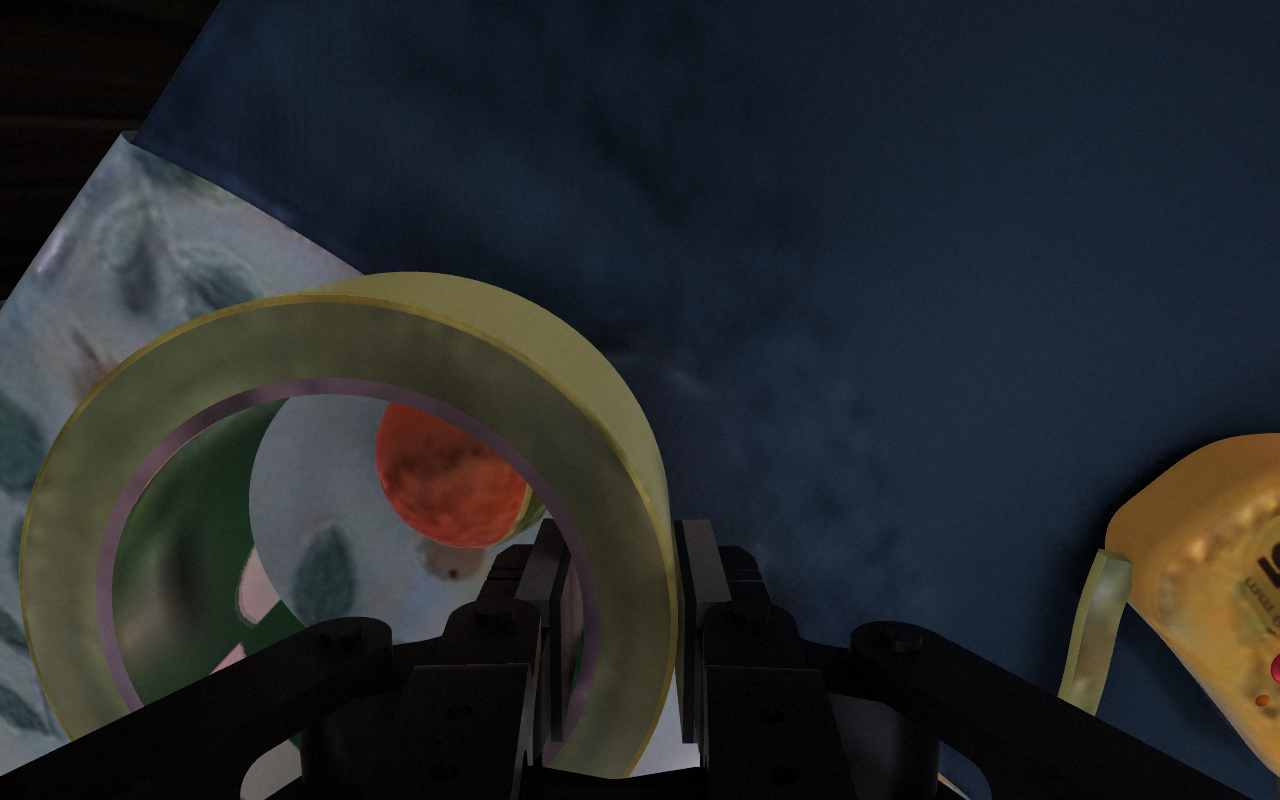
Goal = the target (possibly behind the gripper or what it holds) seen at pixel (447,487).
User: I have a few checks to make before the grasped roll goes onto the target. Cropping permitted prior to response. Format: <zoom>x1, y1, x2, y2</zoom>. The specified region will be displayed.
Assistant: <zoom>50, 120, 730, 800</zoom>
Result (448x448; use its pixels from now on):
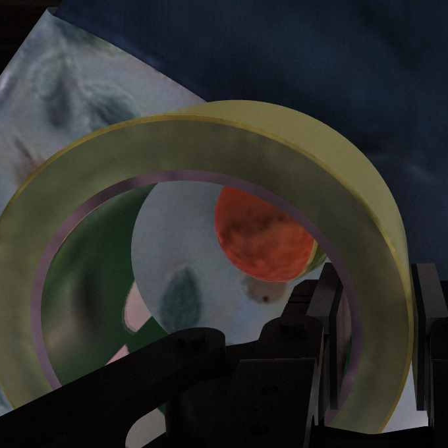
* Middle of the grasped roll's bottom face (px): [246, 262]
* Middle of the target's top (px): [262, 241]
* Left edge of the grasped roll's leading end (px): [85, 261]
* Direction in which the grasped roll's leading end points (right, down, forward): [0.01, -0.22, 0.98]
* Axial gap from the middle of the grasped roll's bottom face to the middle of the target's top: 17.7 mm
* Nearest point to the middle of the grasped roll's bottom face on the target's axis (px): [246, 262]
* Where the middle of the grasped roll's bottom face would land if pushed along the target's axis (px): [262, 241]
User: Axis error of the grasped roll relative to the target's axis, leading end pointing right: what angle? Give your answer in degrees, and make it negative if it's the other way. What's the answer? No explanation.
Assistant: -3
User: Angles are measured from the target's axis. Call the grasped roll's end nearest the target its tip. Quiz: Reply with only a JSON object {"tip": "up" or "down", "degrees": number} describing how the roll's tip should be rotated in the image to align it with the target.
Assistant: {"tip": "up", "degrees": 4}
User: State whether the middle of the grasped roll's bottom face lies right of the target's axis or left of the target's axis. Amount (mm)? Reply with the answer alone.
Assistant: 0.0 mm
